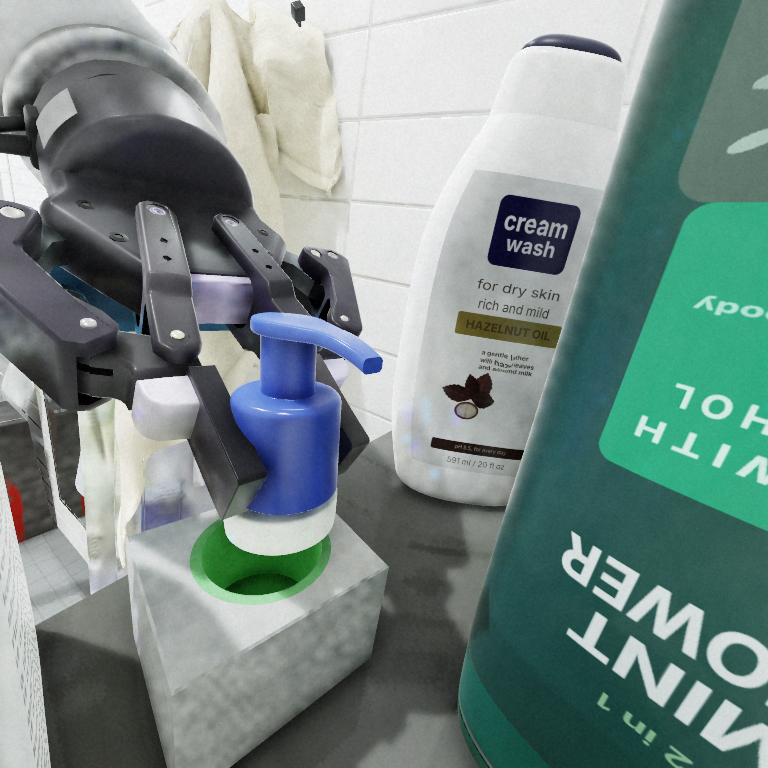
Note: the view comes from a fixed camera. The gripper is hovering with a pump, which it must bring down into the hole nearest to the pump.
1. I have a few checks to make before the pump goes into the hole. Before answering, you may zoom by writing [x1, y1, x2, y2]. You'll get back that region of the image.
[70, 210, 500, 640]
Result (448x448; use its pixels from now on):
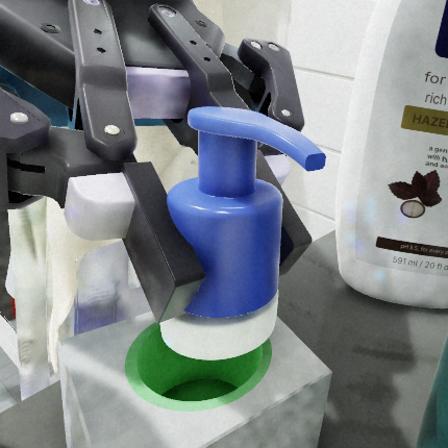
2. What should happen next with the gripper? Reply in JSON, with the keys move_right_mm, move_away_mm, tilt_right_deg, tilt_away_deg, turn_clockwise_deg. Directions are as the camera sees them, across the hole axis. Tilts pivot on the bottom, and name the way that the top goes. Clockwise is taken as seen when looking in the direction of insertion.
{"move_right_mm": -4.5, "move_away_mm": -4.8, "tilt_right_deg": 2, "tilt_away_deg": -3, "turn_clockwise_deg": 0}
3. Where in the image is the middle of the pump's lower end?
(220, 321)
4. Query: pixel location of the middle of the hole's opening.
(202, 350)
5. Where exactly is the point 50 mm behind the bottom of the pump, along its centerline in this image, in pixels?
(224, 160)
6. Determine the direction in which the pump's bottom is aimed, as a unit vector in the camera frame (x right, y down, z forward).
[-0.10, 0.95, 0.29]
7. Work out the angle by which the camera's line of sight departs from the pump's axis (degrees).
53 deg
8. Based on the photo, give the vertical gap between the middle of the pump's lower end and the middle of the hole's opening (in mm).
6.5 mm
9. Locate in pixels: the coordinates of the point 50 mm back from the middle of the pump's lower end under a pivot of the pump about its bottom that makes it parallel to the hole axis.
(232, 163)
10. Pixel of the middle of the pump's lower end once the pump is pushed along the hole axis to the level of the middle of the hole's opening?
(219, 338)
